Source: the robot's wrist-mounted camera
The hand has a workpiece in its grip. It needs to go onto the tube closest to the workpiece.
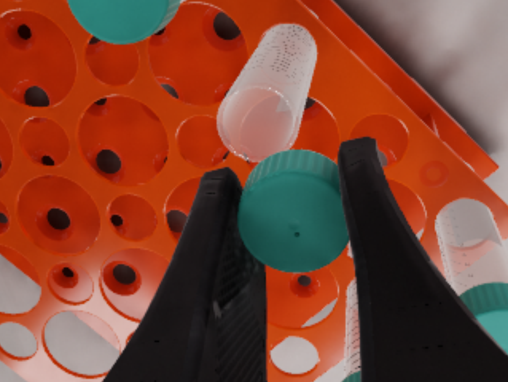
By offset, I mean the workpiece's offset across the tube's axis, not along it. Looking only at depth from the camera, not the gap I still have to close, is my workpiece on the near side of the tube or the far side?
It's on the far side.

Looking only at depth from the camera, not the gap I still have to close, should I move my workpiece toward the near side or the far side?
Toward the near side.

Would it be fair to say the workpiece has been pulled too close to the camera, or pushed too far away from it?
pushed

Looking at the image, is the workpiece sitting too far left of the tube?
No

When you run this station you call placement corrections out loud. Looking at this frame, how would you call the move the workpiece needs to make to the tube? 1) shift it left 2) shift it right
1
